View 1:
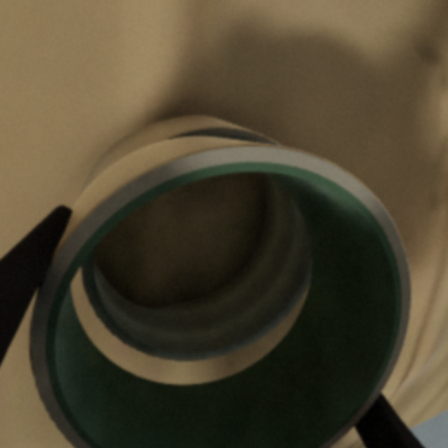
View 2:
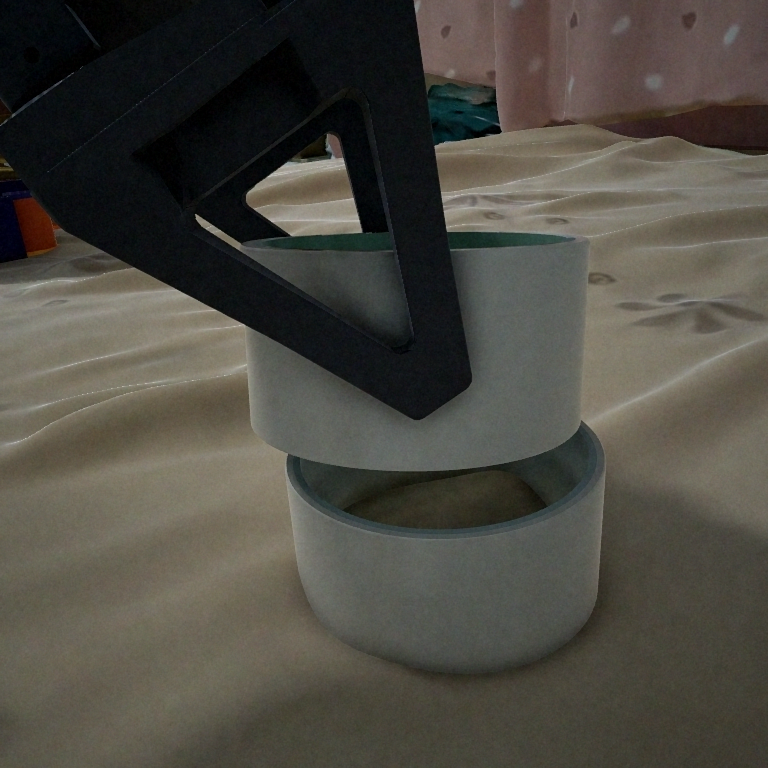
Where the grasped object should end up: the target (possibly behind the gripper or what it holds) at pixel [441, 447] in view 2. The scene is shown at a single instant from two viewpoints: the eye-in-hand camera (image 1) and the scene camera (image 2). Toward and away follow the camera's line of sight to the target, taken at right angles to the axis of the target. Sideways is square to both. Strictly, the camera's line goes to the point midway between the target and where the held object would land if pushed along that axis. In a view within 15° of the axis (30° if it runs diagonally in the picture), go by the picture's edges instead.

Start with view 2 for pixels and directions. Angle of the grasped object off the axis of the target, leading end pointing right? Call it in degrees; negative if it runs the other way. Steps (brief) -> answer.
Leading end at [414, 412]
10 mm back along its center line: [413, 377]
If it were straight, that would be at [412, 378]
The difference has a component of 1.4 px right
At about 3.77 px/mm, that's 1.4 / 3.77 = 0.4 mm
Its back end leans asin(0.4 / 10) = 2° that way, so its leading end points left
So: -2
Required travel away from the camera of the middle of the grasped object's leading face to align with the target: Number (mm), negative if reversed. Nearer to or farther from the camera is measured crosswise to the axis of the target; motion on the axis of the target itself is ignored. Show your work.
View 2: leading end at [414, 412], target at [441, 447]
View 1: leading end at [197, 280], target at [212, 257]
Let g be the gap along the axis, d the offset away from view 2's camera, and s the offset to the right in view 2
s ≈ -7.1 mm
In view 2 it looks 9.4 mm out along the axis: 0.88 g + 0.47 d + 0.01 s = 9.4
In view 1 it looks 2.6 mm out along the axis: 0.52 g - 0.83 d - 0.2 s = 2.6
Solving: g = 8.6 mm, d = 4.0 mm
So: -4.0
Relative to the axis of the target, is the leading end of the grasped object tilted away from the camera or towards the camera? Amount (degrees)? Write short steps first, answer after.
If it were straight, the grasped object would be seen about 65° from end-on
It's seen about 73° from end-on
Its back end leans 73 - 65 = 8° away from the camera, so its leading end points towards the camera
So: 8 degrees towards
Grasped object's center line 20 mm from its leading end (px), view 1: [213, 305]
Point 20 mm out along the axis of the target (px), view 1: [235, 285]
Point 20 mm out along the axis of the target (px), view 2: [439, 378]
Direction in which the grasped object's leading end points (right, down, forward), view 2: [0.02, 0.97, 0.25]
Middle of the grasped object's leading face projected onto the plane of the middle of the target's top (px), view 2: [415, 441]
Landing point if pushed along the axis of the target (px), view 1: [189, 268]
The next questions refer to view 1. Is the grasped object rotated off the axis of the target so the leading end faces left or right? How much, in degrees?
0 degrees
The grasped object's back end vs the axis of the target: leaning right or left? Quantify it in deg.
0 degrees
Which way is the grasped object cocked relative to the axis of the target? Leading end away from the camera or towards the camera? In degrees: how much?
9 degrees away
